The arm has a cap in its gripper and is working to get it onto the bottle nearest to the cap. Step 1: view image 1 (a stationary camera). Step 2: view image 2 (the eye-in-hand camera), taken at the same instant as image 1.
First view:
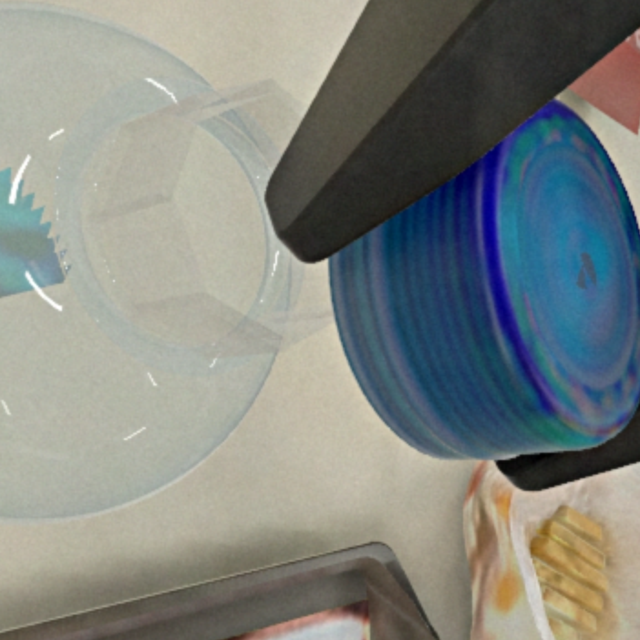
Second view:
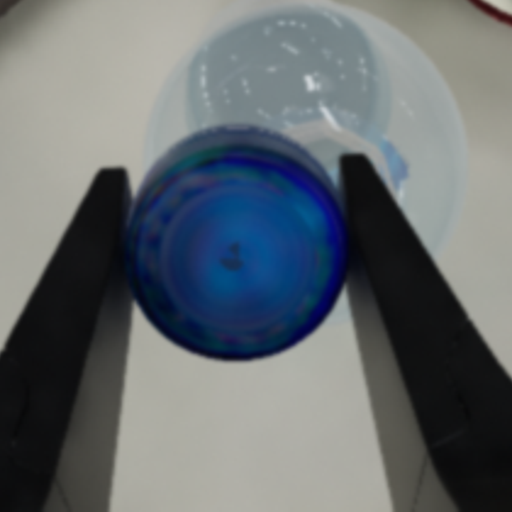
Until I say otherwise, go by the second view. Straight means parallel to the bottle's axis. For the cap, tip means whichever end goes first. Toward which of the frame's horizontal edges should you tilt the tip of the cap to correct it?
Toward the bottom edge

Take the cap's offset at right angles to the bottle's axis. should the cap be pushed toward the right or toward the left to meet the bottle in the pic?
toward the right

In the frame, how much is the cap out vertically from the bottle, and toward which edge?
0.6 mm, toward the top edge

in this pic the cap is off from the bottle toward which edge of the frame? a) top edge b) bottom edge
a

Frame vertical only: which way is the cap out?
Toward the top
